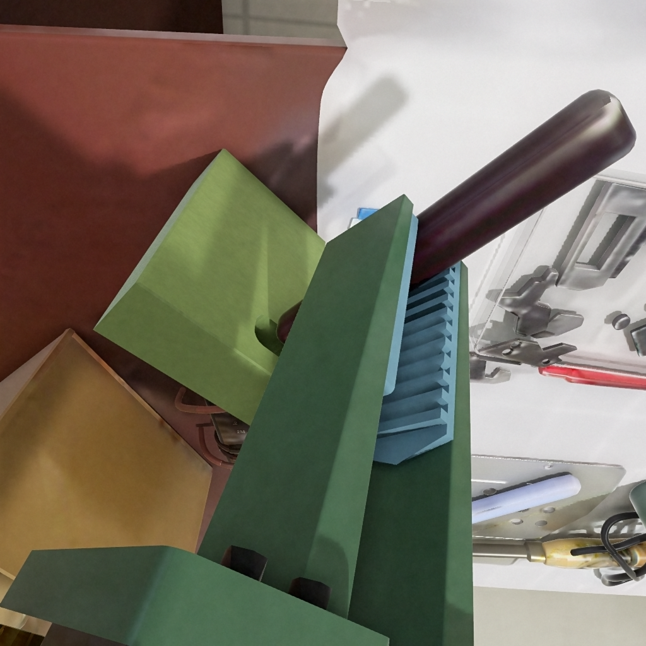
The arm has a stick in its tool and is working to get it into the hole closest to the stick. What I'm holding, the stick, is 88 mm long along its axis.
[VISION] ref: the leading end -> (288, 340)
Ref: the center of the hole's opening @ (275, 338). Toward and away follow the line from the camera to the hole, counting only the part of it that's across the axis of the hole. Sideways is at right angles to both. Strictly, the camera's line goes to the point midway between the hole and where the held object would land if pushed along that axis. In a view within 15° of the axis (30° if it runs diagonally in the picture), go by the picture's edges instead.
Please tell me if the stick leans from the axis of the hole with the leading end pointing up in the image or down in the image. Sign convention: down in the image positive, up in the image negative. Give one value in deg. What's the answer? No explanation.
-2
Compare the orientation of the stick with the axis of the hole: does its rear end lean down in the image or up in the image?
down
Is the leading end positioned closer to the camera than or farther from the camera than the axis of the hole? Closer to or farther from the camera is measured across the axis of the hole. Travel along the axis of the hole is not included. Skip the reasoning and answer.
farther
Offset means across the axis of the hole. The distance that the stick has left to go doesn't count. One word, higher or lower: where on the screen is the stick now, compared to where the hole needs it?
lower
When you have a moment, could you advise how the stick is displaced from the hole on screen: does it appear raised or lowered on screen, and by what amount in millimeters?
Lowered, 3 mm
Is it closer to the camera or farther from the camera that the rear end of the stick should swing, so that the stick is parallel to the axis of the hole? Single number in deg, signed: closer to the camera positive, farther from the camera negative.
-1
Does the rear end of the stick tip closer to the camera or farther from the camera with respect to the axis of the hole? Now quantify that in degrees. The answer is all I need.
1° closer
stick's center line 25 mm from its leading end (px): (358, 292)
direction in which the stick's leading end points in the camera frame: [-0.73, 0.49, 0.48]
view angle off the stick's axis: 56°
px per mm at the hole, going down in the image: 3.7
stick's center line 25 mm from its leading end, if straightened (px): (356, 288)
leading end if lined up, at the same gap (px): (277, 336)
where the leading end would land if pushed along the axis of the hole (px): (287, 341)
